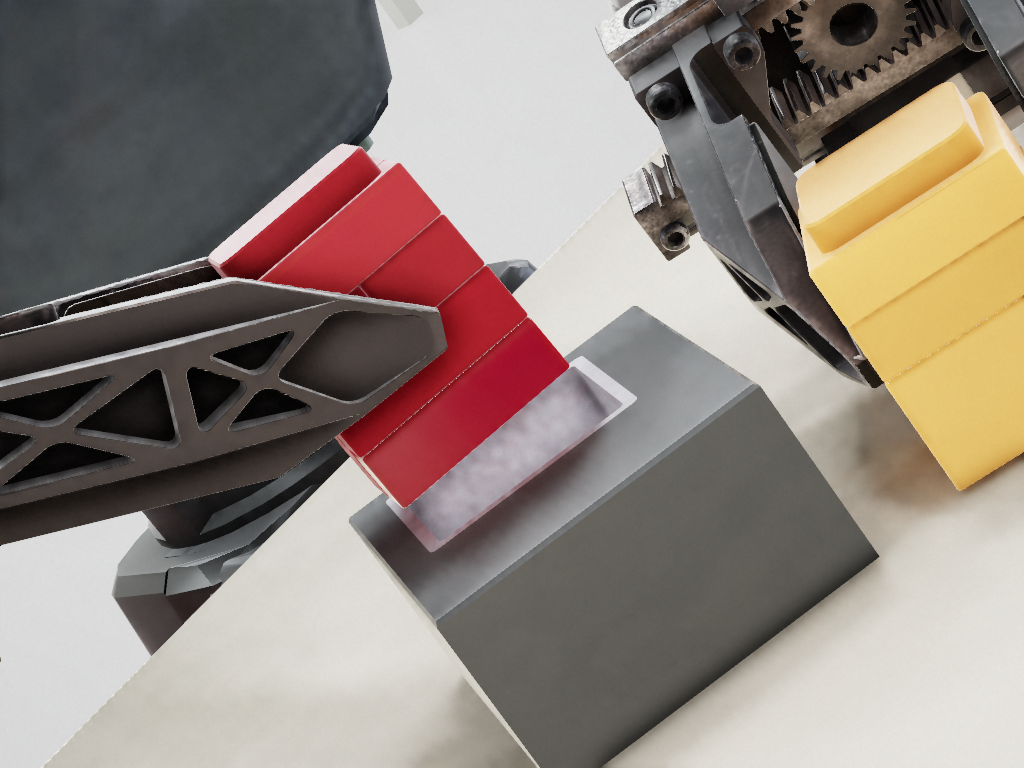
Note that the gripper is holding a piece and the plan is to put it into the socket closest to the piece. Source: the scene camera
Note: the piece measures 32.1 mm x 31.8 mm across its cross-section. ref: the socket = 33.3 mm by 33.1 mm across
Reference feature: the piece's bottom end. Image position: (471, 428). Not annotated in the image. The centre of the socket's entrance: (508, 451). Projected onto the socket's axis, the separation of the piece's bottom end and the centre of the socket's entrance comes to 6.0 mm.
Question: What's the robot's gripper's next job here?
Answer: Tilt the piece's back end 4° right and 6° toward the camera, pivoting on its leading end. Shift the piece 2 mm right. Then guide it straight in.
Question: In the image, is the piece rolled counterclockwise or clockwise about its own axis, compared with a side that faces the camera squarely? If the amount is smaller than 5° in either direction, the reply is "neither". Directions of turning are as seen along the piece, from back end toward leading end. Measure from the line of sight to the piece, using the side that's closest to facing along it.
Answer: neither
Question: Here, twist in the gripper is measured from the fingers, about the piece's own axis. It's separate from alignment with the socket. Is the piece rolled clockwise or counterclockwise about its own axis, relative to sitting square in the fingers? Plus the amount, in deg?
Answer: Counterclockwise, 1°
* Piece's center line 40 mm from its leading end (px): (296, 220)
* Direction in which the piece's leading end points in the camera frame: [0.63, 0.76, 0.16]
